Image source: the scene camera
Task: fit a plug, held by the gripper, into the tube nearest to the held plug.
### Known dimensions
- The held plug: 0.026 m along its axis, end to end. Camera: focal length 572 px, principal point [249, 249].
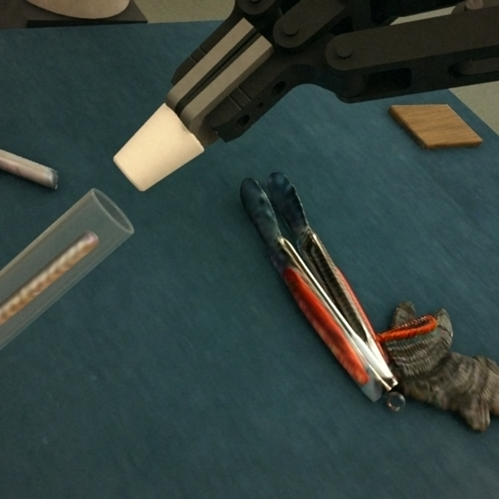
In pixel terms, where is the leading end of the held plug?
[127, 175]
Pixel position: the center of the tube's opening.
[113, 210]
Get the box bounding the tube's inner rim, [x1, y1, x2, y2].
[94, 190, 132, 230]
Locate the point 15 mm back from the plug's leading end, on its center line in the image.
[160, 147]
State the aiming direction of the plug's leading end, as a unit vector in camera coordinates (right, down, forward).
[-0.76, 0.65, 0.00]
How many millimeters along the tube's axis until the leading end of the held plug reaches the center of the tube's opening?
12.2 mm
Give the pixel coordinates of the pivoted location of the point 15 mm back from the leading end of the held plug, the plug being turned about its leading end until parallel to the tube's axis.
[159, 146]
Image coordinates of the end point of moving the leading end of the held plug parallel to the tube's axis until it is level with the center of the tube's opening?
[101, 199]
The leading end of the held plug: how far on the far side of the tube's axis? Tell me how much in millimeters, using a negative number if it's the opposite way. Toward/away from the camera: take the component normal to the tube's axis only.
-1.7
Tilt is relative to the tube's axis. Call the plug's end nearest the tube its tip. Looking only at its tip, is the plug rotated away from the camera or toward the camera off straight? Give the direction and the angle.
Toward the camera, 4°
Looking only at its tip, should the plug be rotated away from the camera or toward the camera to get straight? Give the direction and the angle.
Away from the camera, 4°
